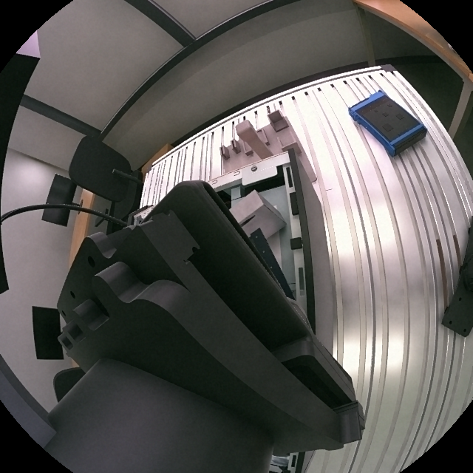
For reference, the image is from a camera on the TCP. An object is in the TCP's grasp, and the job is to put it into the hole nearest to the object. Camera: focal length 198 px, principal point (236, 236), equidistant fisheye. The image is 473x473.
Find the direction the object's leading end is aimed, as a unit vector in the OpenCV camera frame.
[-0.35, -0.81, 0.47]

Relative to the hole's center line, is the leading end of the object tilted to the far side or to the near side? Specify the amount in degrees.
0°

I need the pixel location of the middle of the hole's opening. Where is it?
(241, 225)

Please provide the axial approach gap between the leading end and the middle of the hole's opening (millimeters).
10.9

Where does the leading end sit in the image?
(246, 237)

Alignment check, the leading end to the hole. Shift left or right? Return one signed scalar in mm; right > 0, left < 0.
0.8

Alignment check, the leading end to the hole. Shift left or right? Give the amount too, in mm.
0.8 mm right

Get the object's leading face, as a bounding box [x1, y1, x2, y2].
[232, 227, 260, 246]

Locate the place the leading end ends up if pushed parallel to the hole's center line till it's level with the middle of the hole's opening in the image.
(241, 227)
